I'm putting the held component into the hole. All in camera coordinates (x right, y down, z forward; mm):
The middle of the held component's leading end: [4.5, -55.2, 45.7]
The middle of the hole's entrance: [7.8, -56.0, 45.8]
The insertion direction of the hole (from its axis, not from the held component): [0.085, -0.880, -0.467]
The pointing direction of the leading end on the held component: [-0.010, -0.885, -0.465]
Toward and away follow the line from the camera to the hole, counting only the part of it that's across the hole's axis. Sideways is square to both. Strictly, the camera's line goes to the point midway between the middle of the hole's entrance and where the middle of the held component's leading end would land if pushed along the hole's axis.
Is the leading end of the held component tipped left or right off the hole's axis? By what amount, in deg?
left, 5°

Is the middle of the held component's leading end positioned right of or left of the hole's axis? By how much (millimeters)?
left, 3.2 mm

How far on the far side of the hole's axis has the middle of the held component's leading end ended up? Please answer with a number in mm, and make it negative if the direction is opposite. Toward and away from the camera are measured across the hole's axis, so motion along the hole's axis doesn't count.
-0.6
